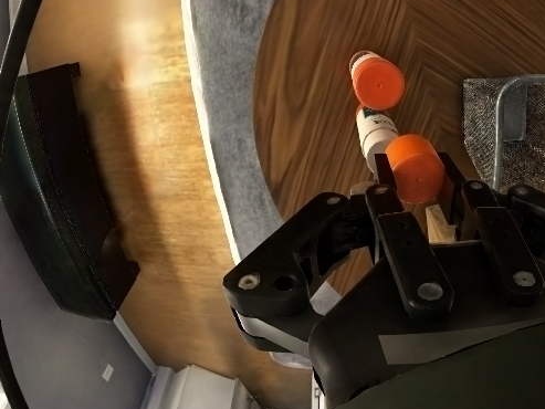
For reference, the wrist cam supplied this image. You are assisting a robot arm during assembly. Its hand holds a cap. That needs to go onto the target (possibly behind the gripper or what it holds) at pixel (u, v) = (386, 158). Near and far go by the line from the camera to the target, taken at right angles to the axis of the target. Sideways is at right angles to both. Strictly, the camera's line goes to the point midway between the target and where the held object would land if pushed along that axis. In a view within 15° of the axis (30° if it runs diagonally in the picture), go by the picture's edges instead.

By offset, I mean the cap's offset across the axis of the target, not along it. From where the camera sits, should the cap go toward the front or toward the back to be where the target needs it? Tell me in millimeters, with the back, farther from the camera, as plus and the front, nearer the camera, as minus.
+3.2 mm
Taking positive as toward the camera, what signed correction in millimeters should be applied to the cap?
-3.2 mm
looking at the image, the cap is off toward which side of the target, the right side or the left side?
the right side
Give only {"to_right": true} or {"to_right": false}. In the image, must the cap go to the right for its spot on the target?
{"to_right": false}
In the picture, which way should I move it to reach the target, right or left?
left
